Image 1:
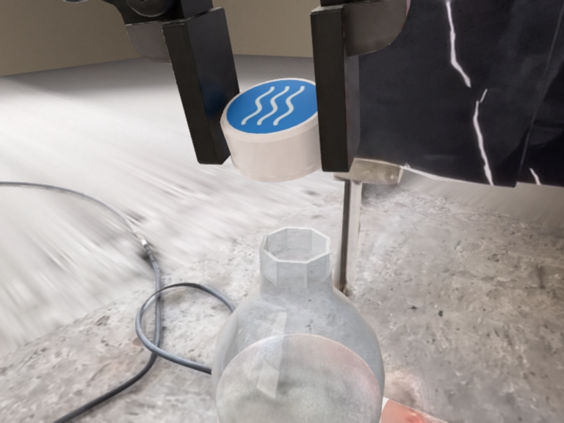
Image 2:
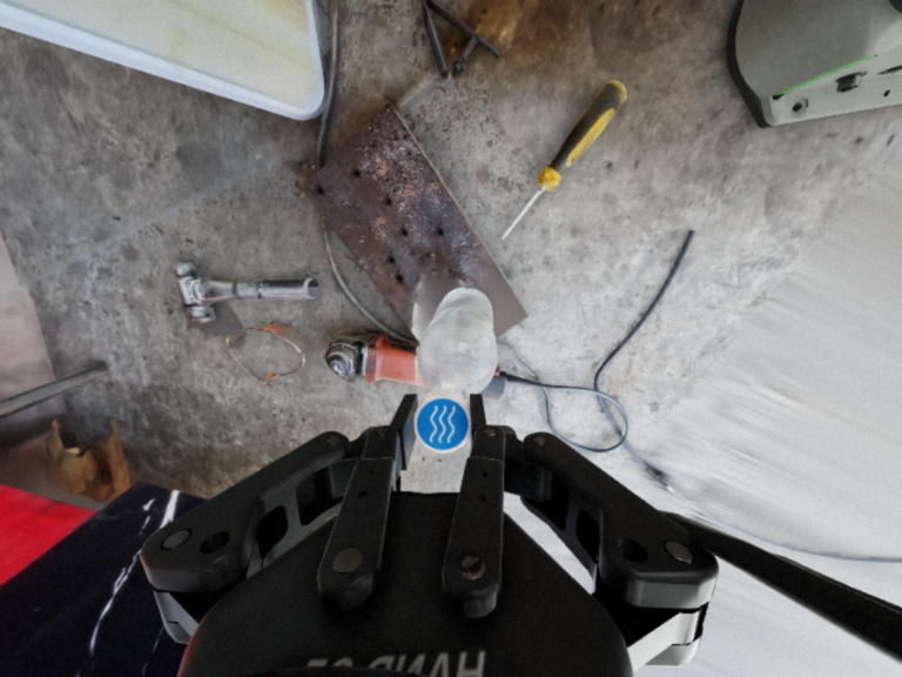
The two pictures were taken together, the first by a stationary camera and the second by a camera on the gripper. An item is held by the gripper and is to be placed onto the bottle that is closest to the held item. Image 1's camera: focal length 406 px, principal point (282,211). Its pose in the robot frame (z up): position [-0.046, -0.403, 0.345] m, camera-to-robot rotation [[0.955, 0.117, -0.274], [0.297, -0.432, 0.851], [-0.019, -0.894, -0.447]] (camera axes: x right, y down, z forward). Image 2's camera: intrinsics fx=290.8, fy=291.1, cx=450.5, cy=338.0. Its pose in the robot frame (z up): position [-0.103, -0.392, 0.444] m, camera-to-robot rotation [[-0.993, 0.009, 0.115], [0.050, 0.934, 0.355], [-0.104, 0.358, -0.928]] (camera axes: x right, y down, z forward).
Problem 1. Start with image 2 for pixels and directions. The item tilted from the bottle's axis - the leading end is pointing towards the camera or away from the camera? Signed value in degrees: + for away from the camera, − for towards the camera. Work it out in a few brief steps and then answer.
If it were straight, the item would be seen about 37° from end-on
It's seen about 16° from end-on
Its rear end leans 37 - 16 = 21° towards the camera, so its leading end points away from the camera
So: 21
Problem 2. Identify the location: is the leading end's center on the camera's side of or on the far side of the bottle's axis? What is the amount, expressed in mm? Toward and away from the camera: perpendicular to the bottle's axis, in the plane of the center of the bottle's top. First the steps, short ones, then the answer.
Image 2: leading end at (444,416), bottle at (450,394)
Image 1: leading end at (284,146), bottle at (295,243)
Let g be the gap along the axis, d the offset away from image 2's camera, and s the offset to the right in image 2
s ≈ -1.3 mm
In image 2 it looks 12.9 mm out along the axis: 0.54 g + 0.84 d = 12.9
In image 1 it looks 28.4 mm out along the axis: 0.86 g + 0.45 d + 0.25 s = 28.4
Solving: g = 38.2 mm, d = -9.2 mm
So: camera's side, 9.2 mm
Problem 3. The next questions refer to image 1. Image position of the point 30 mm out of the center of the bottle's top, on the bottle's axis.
(295,163)
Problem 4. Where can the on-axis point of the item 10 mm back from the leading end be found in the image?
(277,117)
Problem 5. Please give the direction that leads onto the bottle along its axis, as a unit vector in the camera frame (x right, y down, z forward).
[0.02, 0.89, 0.45]
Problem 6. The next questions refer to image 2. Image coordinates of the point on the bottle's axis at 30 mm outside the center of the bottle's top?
(445,420)
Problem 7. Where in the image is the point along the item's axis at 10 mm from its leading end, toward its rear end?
(442,421)
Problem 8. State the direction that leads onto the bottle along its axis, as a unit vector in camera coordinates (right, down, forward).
[0.10, -0.36, 0.93]
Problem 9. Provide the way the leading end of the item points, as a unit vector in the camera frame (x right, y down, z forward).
[0.04, -0.01, 1.00]
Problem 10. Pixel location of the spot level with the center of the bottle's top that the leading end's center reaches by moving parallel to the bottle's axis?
(451,382)
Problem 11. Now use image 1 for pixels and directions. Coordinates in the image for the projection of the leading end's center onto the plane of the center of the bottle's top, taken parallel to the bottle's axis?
(285,256)
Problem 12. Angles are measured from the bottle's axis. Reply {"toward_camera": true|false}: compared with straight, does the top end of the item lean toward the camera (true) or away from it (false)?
{"toward_camera": true}
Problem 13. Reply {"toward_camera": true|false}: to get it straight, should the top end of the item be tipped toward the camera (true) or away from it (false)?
{"toward_camera": false}
